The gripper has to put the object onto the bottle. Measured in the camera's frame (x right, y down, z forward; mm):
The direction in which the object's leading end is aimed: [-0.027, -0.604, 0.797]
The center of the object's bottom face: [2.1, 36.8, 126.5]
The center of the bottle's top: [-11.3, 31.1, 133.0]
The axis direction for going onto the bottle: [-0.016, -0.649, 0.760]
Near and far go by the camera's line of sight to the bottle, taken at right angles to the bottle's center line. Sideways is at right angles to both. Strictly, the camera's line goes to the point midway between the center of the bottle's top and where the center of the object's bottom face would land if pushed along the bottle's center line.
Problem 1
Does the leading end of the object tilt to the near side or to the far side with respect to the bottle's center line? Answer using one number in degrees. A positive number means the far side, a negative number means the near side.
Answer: +3.4
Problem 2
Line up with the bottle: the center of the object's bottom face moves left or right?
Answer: Left
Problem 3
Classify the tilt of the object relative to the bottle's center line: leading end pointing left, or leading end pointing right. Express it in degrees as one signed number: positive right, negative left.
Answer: -0.5
